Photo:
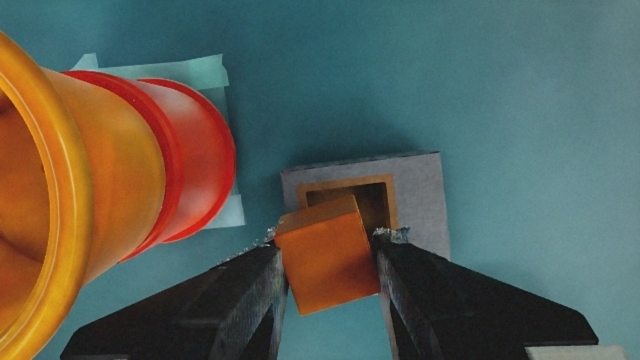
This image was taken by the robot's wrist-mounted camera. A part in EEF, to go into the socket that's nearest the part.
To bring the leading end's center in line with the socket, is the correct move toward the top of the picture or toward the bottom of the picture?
Up
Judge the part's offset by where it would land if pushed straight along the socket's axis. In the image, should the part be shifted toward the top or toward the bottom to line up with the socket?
Toward the top
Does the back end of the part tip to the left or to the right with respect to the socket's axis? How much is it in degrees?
Left, 1°
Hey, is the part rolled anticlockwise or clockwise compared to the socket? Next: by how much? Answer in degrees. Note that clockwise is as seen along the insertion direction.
Anticlockwise, 10°
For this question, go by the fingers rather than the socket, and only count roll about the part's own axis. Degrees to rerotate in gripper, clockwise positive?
+15°
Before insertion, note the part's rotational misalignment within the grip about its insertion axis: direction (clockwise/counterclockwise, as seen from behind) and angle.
Counterclockwise, 15°
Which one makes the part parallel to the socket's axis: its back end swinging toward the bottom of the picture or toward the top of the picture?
Up
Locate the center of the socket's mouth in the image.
(350, 227)
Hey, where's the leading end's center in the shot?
(328, 240)
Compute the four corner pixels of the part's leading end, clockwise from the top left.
(279, 215), (353, 193), (375, 264), (303, 285)
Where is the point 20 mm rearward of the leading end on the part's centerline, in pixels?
(328, 259)
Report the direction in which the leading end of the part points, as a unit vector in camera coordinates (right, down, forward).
[0.01, -0.16, 0.99]
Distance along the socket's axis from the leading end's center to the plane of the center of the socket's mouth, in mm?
Can't tell exactly from nearly end-on: roughly 4 to 23 mm. A side view would settle it.
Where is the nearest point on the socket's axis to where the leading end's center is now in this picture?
(351, 231)
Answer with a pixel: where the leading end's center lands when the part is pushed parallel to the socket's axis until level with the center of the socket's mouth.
(327, 235)
